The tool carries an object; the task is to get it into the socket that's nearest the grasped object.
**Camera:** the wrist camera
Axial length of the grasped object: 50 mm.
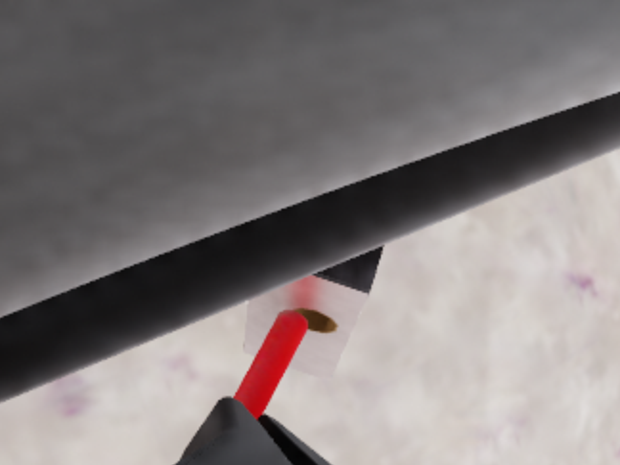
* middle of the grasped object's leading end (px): (297, 313)
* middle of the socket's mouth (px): (313, 321)
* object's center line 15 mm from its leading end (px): (260, 383)
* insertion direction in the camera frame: [0.31, -0.85, 0.44]
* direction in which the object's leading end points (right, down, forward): [0.46, -0.84, 0.31]
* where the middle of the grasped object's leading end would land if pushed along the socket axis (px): (299, 308)

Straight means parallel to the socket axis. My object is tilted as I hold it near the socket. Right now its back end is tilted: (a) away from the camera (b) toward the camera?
a

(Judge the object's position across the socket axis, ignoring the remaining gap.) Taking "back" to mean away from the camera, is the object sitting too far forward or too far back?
too far forward

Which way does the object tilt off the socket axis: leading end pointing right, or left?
right

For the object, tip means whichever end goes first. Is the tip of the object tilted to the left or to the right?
The tip is tilted to the right.
